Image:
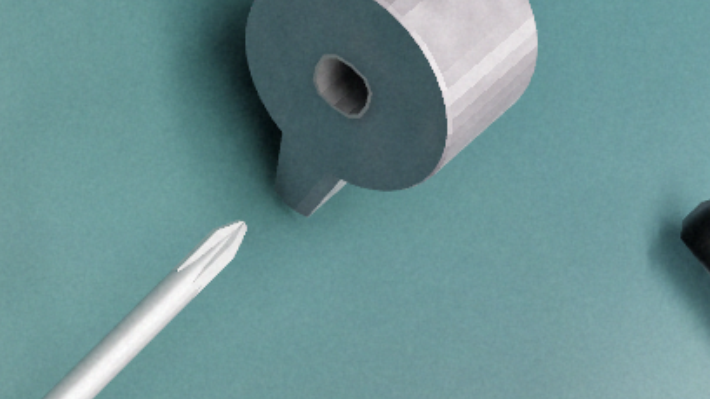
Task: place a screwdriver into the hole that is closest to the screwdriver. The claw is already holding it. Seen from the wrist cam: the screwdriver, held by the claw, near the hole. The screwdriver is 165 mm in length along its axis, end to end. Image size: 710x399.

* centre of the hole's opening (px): [342, 86]
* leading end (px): [242, 224]
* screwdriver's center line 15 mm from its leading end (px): [160, 305]
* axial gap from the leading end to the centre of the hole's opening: 30 mm
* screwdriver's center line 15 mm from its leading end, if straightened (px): [158, 295]
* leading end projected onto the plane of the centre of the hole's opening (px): [400, 89]
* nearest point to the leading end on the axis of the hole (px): [187, 216]
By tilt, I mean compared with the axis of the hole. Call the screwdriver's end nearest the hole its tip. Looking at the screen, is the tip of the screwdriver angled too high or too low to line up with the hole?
Too high
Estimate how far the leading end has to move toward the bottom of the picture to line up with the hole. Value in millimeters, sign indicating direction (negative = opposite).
-5
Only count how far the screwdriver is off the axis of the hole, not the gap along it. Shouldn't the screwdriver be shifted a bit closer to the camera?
No
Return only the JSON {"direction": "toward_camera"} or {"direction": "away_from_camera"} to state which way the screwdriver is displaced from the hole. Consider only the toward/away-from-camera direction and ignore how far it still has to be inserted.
{"direction": "toward_camera"}
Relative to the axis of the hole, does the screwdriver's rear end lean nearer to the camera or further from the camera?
further
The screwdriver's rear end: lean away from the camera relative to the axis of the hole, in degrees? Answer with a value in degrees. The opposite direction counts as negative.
6
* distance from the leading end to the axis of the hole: 10 mm
